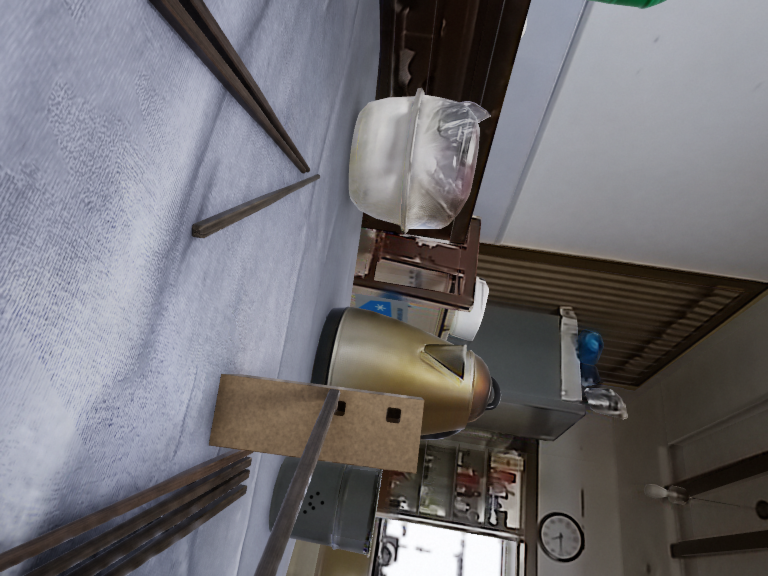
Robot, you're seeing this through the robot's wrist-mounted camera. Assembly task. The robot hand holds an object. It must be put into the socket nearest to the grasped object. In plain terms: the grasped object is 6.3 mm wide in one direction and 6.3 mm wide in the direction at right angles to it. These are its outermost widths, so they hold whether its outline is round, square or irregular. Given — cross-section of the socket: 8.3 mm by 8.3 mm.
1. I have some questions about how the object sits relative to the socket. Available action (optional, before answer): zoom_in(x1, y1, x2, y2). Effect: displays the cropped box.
zoom_in(290, 330, 390, 430)
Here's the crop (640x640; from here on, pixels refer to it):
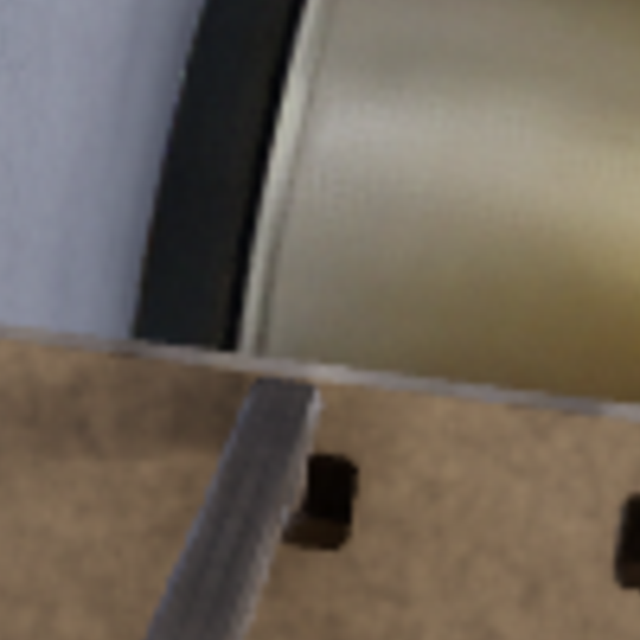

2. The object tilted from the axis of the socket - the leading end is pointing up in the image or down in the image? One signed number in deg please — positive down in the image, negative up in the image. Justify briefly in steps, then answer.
Leading end at (285, 406)
50 mm back along its center line: (204, 617)
If it were straight, that would be at (199, 427)
The difference has a component of 191.6 px down in the image
At about 14.06 px/mm, that's 191.6 / 14.06 = 13.6 mm
Its tail end leans asin(13.6 / 50) = 16° that way, so its leading end points up in the image
Answer: -16

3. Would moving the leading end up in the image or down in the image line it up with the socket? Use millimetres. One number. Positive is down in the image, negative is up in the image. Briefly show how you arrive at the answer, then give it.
Leading end at (285, 406), socket at (307, 499)
Gap along the axis ≈ 5.2 mm
Pushed straight in, it lands at (292, 404)
Its miss has a component of 94.9 px up in the image
Scale that way ≈ 11.45 px/mm
Offset = 94.9 / 11.45 = 8.3 mm
Answer: 8.3

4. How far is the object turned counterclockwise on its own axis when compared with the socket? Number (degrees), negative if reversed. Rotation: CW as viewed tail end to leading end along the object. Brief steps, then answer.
Across its leading end, its midline runs from (253, 399) to (317, 413)
Matched to the socket, that would run from (253, 402) to (318, 410)
So it's rolled about 5° clockwise
Answer: -5

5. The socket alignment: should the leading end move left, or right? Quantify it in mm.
1.5 mm right

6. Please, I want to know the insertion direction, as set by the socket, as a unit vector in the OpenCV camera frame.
[0.03, 0.17, 0.98]

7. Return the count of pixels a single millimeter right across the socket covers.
11.2

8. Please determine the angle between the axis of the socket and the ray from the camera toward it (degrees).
8
